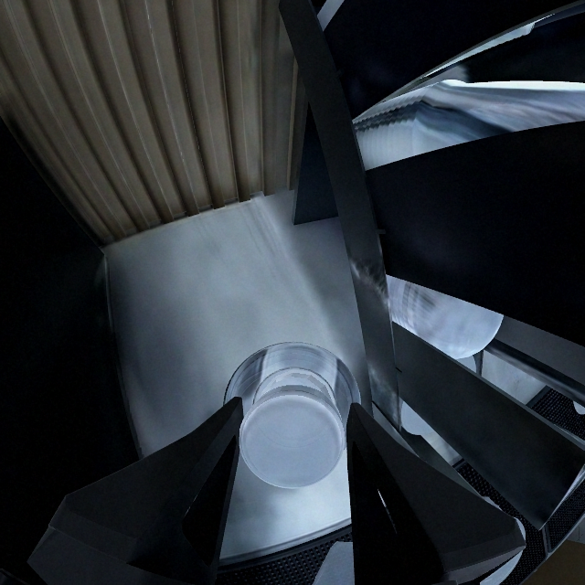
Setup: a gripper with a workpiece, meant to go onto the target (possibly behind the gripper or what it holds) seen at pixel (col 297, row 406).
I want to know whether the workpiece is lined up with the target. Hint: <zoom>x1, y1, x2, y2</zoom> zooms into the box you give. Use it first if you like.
<zoom>190, 320, 380, 510</zoom>
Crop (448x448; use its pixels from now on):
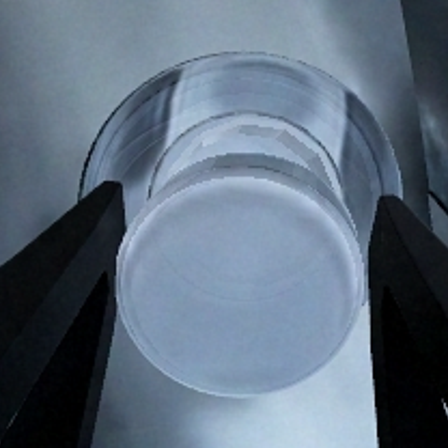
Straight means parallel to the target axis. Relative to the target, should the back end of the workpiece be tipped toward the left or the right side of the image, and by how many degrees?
Toward the right side, 3.3 degrees
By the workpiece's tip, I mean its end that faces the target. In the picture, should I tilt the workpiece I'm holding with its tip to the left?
Yes
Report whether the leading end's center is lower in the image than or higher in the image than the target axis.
lower
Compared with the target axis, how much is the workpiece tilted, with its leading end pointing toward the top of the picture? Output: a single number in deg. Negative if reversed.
7.4
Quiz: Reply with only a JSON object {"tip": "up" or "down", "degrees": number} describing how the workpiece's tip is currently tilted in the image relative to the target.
{"tip": "up", "degrees": 7.4}
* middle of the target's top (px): [253, 205]
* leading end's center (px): [244, 263]
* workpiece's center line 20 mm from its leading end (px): [245, 289]
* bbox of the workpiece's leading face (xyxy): [128, 152, 360, 369]
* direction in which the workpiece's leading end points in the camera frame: [0.00, 0.27, 0.96]
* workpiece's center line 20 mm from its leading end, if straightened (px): [253, 273]
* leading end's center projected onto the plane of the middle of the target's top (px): [241, 260]
